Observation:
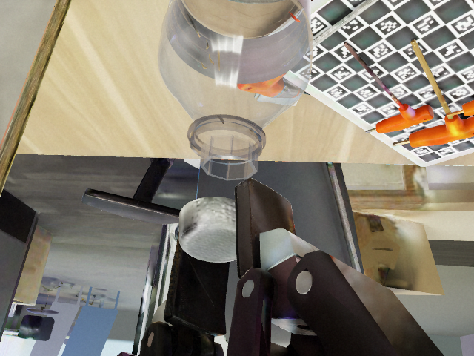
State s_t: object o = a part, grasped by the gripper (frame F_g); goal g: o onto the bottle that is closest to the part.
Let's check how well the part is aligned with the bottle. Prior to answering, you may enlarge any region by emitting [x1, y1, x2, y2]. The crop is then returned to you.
[100, 100, 270, 270]
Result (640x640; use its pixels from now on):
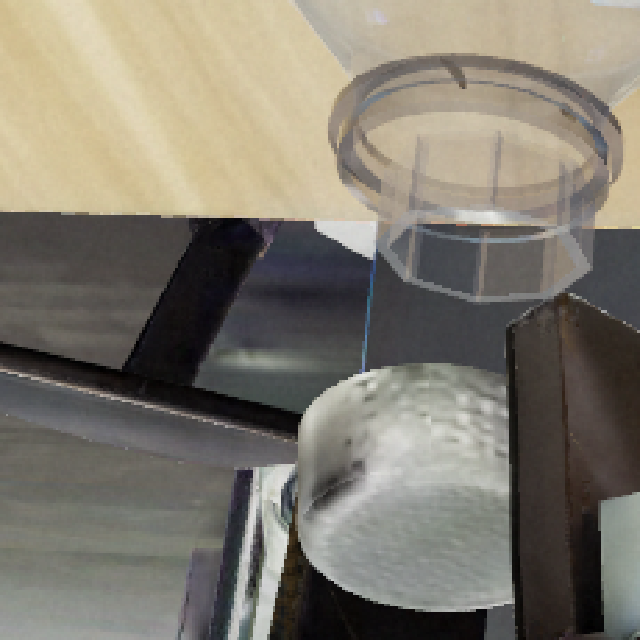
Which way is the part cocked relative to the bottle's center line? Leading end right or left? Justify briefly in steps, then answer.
Leading end at [436, 445]
10 mm back along its center line: [434, 535]
If it were straight, that would be at [424, 546]
The difference has a component of 8.2 px right
At about 10.82 px/mm, that's 8.2 / 10.82 = 0.8 mm
Its tail end leans asin(0.8 / 10) = 5° that way, so its leading end points left
Answer: left
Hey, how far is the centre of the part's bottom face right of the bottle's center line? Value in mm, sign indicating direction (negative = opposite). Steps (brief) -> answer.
Leading end at [436, 445], bottle at [483, 256]
Gap along the axis ≈ 17.9 mm
Pushed straight on, it lands at [454, 278]
Its miss has a component of 26.4 px left
Scale that way ≈ 10.05 px/mm
Offset = 26.4 / 10.05 = 2.6 mm
Answer: -2.6
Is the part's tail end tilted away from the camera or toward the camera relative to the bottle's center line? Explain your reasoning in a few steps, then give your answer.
If it were straight, the part would be seen about 70° from end-on
It's seen about 56° from end-on
Its tail end leans 70 - 56 = 14° toward the camera, so its leading end points away from the camera
Answer: toward
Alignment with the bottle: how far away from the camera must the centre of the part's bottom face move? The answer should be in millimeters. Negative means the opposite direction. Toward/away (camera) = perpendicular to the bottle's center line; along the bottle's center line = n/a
-5.6
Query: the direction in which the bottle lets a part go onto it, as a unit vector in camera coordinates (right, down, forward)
[0.08, -0.90, 0.43]
